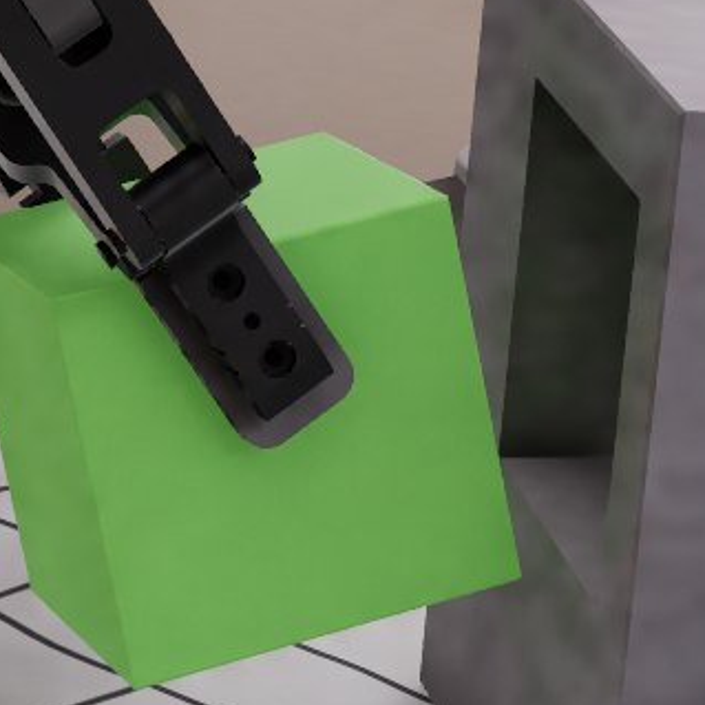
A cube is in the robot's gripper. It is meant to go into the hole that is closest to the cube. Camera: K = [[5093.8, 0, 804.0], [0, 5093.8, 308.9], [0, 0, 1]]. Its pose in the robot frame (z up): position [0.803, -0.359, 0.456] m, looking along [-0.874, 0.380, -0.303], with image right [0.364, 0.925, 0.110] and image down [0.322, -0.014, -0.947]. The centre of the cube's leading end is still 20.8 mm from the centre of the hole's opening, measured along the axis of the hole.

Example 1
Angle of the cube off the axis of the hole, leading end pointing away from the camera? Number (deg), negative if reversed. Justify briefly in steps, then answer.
If it were straight, the cube would be seen about 77° from end-on
It's seen about 75° from end-on
Its tail end leans 77 - 75 = 2° nearer to the camera, so its leading end points further from the camera
Answer: 2
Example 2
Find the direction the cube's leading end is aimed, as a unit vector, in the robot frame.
[-0.04, 0.97, 0.24]
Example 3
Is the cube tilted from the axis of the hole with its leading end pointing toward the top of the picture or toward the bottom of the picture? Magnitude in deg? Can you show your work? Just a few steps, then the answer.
Leading end at [421, 349]
50 mm back along its center line: [152, 422]
If it were straight, that would be at [140, 345]
The difference has a component of 76.2 px toward the bottom of the picture
At about 5.76 px/mm, that's 76.2 / 5.76 = 13.2 mm
Its tail end leans asin(13.2 / 50) = 15° that way, so its leading end points toward the top of the picture
Answer: up, 15 degrees
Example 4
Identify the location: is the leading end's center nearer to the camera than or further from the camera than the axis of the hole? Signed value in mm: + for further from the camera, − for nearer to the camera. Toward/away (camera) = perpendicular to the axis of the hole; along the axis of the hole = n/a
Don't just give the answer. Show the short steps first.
Leading end at [421, 349], hole at [565, 335]
Gap along the axis ≈ 20.8 mm
Pushed straight in, it lands at [535, 350]
Its miss has a component of 30.0 px further from the camera
Scale that way ≈ 1.46 px/mm
Offset = 30.0 / 1.46 = 20.5 mm
Answer: 20.5
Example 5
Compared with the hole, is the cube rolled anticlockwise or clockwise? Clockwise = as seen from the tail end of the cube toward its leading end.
anticlockwise
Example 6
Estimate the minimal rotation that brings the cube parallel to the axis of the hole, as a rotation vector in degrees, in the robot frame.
[-14, 1, -7]
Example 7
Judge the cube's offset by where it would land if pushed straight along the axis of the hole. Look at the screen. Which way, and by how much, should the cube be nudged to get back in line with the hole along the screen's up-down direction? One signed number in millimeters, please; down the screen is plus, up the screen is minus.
-2.7 mm
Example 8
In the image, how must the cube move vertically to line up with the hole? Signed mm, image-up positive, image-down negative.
+2.7 mm
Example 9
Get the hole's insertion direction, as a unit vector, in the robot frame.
[0.08, 1.00, 0.00]
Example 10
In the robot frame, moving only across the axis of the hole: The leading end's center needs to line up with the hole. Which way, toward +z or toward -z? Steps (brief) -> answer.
Move toward the bottom of the picture ≈ -2.7 mm, along [0.32, -0.03, -0.95]
Move further from the camera ≈ -20.5 mm, along [-0.94, 0.08, -0.32]
z: -2.7 × -0.95 + -20.5 × -0.32 = 9.1 mm
Answer: +z
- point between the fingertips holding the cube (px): [241, 371]
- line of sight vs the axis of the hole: 75 degrees
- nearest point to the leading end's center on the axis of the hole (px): [449, 333]
